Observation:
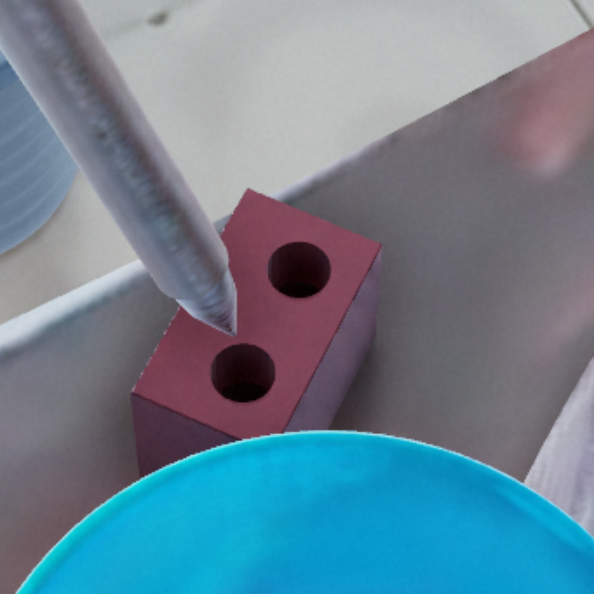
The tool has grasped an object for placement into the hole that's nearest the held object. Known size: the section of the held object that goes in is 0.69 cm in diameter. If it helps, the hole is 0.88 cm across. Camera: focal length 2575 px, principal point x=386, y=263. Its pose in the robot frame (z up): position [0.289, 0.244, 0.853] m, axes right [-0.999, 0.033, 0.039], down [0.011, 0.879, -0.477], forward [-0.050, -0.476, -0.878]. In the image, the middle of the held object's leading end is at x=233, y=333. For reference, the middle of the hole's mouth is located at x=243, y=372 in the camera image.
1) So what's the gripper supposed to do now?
Tilt the object's rear end 14° right, pivoting on its leading end. Shift the object 1 mm right and 1 mm towards the camera. Then slide it straight in.

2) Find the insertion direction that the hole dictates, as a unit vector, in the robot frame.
[0.00, 0.00, -1.00]

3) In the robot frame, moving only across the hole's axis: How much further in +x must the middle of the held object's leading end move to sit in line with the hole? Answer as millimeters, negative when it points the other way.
-1

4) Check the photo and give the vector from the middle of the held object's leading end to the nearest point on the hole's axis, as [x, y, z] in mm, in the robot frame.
[-1.2, 1.5, 0.0]

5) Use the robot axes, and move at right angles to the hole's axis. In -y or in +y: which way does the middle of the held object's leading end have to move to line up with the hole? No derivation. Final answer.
+y
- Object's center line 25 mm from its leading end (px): x=180, y=249
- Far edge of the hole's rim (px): x=242, y=343
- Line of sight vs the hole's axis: 26°
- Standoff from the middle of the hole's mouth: 9 mm
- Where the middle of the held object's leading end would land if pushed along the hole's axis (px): x=234, y=363
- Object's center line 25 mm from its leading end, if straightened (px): x=230, y=240
